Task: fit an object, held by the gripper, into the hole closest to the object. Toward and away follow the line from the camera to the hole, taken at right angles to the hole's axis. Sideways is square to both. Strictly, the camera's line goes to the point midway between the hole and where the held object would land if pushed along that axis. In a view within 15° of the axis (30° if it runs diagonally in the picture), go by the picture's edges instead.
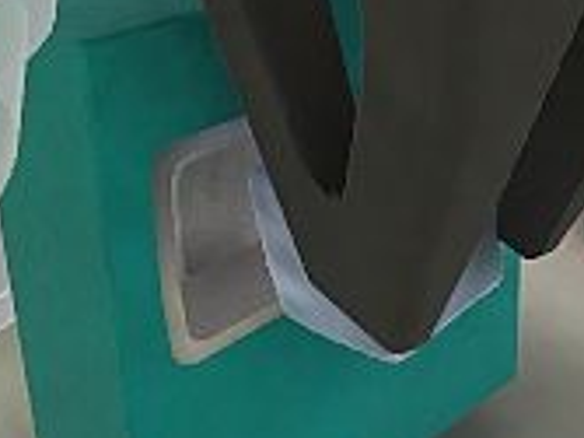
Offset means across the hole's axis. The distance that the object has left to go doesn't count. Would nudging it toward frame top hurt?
Yes
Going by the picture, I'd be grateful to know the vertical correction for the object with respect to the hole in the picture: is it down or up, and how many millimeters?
Down, 4.2 mm
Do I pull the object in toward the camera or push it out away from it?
Pull it in toward the camera, 4.0 mm.
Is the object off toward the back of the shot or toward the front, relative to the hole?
Toward the back
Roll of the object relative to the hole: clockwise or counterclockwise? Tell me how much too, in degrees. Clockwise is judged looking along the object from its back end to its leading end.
6.6° counterclockwise
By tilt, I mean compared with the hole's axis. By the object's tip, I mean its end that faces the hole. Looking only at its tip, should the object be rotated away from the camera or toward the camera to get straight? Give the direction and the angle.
Toward the camera, 3.1°
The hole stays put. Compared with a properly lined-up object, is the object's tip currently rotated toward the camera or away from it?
The tip is rotated 3.1° away from the camera.
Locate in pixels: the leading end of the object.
(324, 202)
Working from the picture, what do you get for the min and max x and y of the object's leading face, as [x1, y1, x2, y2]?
[236, 93, 397, 316]
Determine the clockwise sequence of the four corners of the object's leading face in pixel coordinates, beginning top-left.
(236, 165), (375, 93), (397, 233), (270, 316)
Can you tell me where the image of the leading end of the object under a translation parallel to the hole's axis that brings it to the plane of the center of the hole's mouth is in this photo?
(307, 195)
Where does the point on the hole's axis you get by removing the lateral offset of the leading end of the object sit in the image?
(281, 228)
